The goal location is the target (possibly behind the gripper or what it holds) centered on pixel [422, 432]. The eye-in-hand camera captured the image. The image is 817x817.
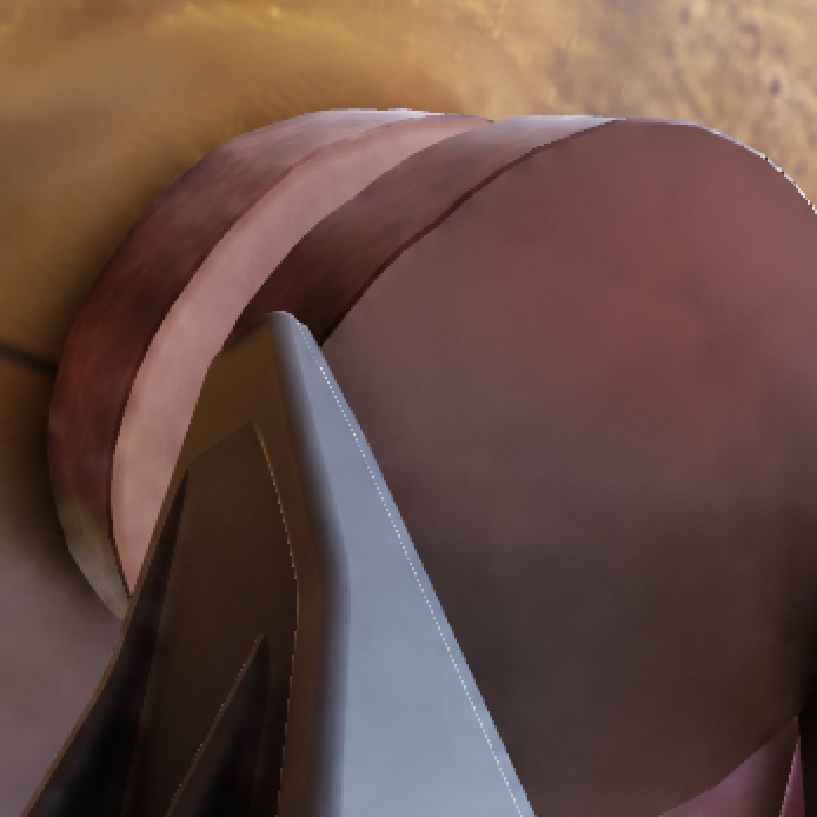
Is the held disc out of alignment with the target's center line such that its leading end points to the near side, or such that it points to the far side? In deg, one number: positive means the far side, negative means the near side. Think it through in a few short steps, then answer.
Leading end at (504, 456)
10 mm back along its center line: (553, 483)
If it were straight, that would be at (566, 480)
The difference has a component of 11.0 px to the near side
At about 8.27 px/mm, that's 11.0 / 8.27 = 1.3 mm
Its tail end leans asin(1.3 / 10) = 7° that way, so its leading end points to the far side
Answer: +7
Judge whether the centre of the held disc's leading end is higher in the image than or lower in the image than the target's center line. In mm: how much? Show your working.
Leading end at (504, 456), target at (422, 432)
Gap along the axis ≈ 14.6 mm
Pushed straight on, it lands at (424, 425)
Its miss has a component of 8.0 px toward the top of the picture
Scale that way ≈ 9.5 px/mm
Offset = 8.0 / 9.5 = 0.8 mm
Answer: 0.8 mm higher
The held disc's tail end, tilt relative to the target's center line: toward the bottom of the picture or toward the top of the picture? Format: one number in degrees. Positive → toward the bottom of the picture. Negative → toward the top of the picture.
+4
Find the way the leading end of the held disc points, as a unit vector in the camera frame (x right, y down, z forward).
[-0.46, -0.22, 0.86]
